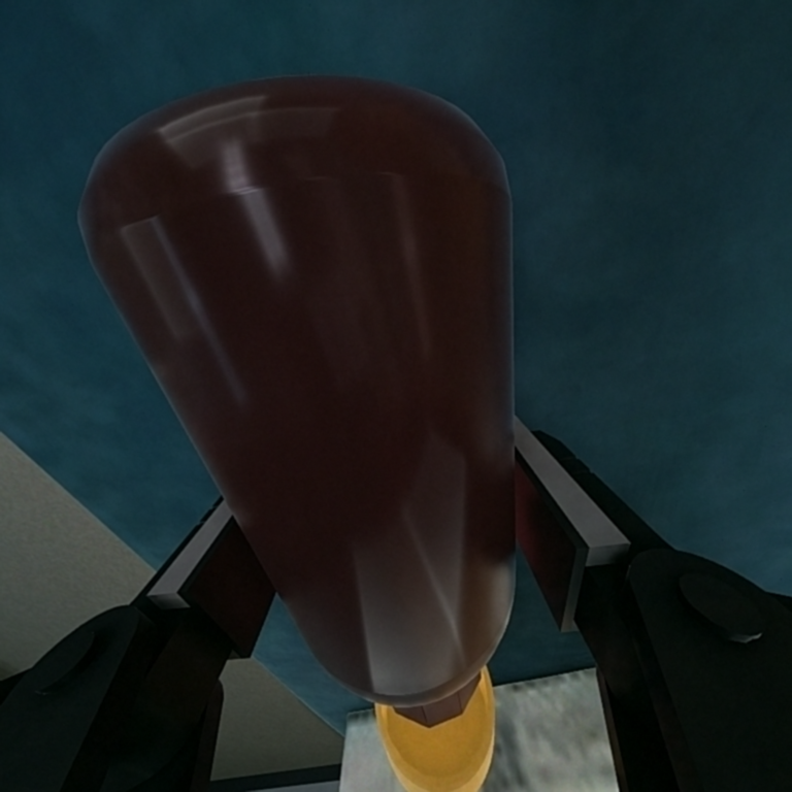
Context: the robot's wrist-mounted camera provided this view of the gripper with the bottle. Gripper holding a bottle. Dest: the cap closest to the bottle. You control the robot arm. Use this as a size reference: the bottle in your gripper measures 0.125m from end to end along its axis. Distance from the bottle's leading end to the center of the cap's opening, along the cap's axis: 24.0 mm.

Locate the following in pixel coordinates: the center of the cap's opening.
(431, 682)

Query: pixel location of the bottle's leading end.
(425, 638)

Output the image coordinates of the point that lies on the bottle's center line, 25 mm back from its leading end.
(414, 593)

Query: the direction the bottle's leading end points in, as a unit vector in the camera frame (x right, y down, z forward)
[0.18, 0.92, 0.36]

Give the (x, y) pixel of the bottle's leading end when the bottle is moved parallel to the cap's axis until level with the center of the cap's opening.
(431, 676)

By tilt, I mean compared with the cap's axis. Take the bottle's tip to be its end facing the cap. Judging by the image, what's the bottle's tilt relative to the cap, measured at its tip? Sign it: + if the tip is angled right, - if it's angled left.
3°

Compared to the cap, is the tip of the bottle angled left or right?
Right.

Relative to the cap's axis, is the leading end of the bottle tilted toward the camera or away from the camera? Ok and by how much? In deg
Away, 1°

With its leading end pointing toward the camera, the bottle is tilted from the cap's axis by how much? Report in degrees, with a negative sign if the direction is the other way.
-1

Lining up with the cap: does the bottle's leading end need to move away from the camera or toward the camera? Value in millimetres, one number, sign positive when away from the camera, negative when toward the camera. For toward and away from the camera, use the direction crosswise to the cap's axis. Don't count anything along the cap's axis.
-1.6
